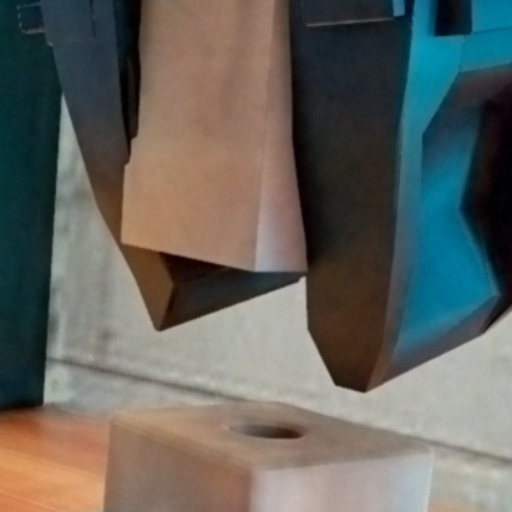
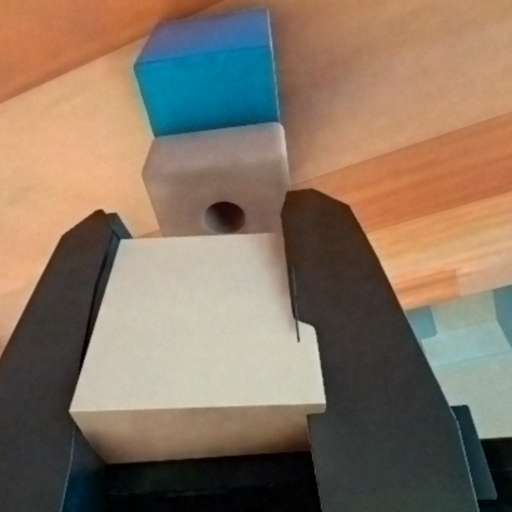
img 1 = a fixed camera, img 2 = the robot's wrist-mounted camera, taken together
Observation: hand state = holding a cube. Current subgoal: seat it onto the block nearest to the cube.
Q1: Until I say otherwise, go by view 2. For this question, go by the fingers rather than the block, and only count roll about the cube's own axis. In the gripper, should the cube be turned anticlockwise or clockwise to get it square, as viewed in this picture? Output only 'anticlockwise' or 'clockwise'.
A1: anticlockwise
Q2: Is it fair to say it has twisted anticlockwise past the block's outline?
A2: No
